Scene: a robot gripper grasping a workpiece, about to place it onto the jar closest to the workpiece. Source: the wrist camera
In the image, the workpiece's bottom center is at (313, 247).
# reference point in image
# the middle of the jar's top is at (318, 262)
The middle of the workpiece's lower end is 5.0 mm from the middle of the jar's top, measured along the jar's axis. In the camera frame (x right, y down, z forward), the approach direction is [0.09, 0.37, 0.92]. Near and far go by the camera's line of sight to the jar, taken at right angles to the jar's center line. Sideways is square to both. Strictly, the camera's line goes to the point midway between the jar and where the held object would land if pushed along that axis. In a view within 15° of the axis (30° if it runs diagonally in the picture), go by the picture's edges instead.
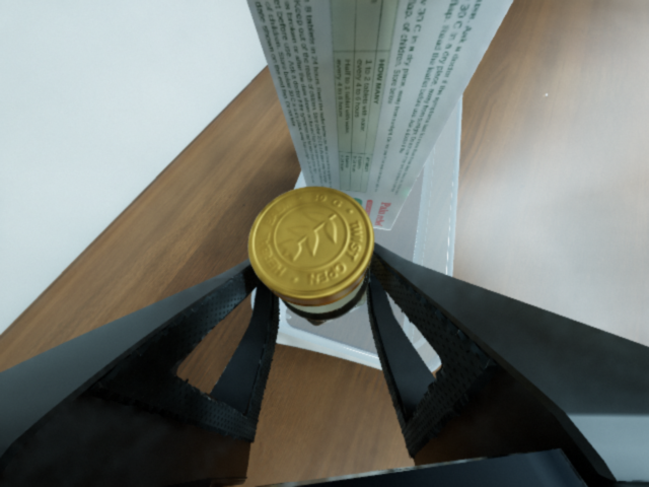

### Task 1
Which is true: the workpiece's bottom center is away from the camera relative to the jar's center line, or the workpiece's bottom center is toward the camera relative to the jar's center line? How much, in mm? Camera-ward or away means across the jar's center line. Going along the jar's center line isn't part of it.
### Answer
away, 4 mm
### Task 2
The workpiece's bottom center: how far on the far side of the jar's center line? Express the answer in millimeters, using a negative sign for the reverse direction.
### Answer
+4
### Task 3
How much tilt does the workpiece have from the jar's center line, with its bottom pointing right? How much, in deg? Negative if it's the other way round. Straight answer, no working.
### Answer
-3
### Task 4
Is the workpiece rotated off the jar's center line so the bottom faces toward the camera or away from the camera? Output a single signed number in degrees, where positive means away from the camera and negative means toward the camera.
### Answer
-3
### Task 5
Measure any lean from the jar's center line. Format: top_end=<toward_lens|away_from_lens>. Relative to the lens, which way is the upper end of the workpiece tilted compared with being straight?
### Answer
top_end=away_from_lens
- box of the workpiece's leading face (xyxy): [257, 202, 371, 306]
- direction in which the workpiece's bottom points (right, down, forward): [0.06, 0.44, 0.90]
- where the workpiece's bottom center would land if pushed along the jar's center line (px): (315, 252)
